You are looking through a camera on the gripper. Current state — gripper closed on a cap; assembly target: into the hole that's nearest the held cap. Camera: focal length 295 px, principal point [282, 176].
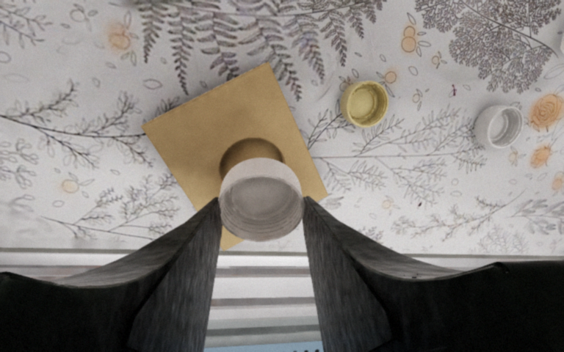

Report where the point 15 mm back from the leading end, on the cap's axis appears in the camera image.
[261, 209]
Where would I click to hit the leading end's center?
[261, 190]
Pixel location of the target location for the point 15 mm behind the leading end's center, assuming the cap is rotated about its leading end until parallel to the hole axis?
[265, 201]
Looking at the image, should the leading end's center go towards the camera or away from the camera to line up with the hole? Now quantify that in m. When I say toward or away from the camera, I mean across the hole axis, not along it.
towards, 0.0006 m
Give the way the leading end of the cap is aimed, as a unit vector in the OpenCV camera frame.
[-0.07, -0.55, 0.83]
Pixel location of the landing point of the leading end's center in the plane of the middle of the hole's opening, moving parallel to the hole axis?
[253, 171]
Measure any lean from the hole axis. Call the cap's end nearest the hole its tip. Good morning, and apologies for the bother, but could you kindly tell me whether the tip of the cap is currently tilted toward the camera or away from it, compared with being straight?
Toward
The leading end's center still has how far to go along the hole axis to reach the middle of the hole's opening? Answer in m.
0.0327 m
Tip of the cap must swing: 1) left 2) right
1
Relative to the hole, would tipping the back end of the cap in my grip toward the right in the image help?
Yes
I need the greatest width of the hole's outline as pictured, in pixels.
68 px
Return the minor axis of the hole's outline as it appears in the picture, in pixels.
64 px
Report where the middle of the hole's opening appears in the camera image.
[253, 170]
